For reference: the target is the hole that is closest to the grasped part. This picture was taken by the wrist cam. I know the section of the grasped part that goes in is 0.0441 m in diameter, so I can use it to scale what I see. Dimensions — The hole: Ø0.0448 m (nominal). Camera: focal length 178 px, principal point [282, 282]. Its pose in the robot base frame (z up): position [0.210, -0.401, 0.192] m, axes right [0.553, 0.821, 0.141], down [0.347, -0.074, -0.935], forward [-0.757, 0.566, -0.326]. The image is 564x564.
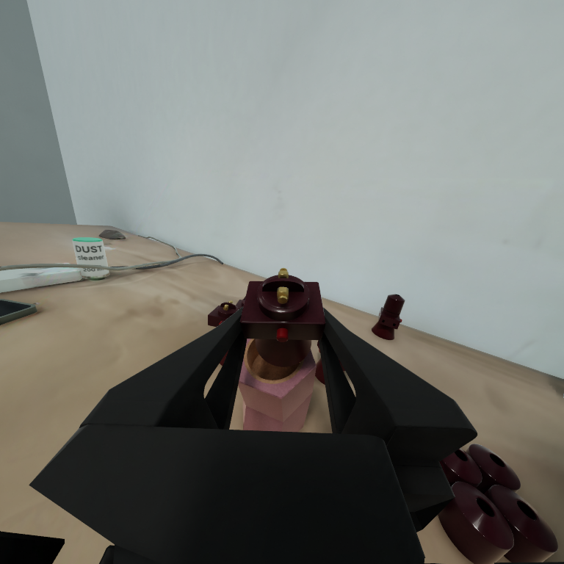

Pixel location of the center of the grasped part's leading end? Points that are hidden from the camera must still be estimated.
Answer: [283, 338]
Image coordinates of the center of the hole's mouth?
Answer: [274, 352]
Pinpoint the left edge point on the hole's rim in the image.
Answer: [246, 354]
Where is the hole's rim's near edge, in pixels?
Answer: [275, 380]
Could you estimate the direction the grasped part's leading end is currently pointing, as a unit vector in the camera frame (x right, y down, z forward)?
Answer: [0.01, 0.72, 0.69]
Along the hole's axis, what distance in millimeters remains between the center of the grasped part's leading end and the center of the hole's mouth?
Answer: 14.0 mm
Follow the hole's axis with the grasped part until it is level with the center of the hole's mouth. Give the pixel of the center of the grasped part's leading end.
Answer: [283, 348]
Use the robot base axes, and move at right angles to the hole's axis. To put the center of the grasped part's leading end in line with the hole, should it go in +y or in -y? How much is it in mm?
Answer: -y, 7.9 mm
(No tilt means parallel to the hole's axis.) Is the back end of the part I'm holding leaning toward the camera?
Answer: Yes.
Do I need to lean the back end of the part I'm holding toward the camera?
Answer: No.
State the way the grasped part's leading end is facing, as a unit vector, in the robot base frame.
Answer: [-0.27, 0.35, -0.90]
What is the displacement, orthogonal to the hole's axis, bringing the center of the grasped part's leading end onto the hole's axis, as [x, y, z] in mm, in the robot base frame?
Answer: [-2.0, -7.9, -2.2]
